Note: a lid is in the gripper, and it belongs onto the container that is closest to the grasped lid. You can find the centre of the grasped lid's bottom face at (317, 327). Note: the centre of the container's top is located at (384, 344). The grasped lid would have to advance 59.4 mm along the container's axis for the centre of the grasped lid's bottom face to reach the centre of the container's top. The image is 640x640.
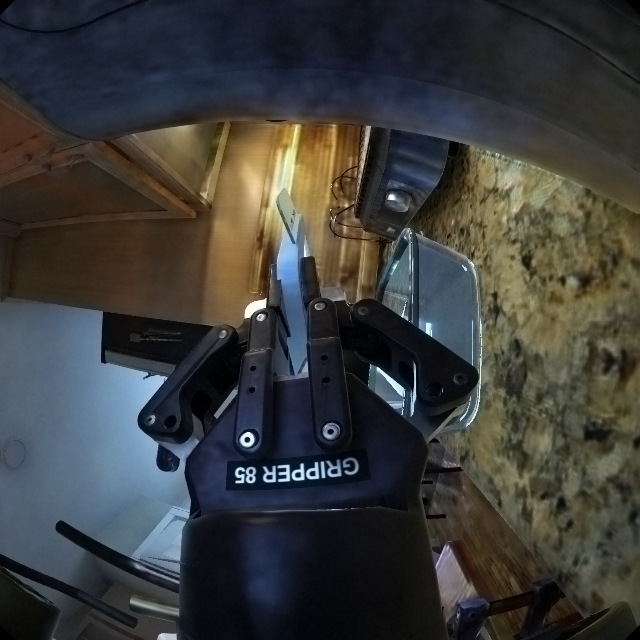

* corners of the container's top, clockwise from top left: (409, 210), (398, 455), (363, 430), (375, 289)
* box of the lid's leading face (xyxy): [296, 208, 335, 472]
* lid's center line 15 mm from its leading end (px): (299, 329)
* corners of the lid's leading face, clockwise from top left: (302, 208), (324, 347), (335, 472), (296, 273)
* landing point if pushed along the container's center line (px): (387, 335)
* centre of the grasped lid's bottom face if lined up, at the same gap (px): (316, 337)
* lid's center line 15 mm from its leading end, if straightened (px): (299, 325)
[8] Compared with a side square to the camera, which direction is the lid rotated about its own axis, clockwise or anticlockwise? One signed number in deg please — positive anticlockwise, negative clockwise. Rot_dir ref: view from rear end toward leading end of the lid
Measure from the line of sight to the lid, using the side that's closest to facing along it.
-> -31.9
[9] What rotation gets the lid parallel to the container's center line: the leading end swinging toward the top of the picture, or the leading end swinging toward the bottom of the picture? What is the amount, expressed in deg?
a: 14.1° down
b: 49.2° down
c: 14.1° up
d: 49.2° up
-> a
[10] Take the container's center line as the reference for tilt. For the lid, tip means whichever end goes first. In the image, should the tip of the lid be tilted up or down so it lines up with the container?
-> down
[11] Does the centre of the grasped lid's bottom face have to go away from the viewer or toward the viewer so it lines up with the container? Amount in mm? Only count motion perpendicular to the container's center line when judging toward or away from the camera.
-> Hard to tell from this view: probably between 1 mm toward and 20 mm away. I'd look again from closer, or from another side.
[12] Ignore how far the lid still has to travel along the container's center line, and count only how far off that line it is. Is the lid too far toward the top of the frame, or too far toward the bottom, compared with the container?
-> Too far toward the top
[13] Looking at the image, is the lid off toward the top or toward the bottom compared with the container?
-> It's off toward the top of the image.
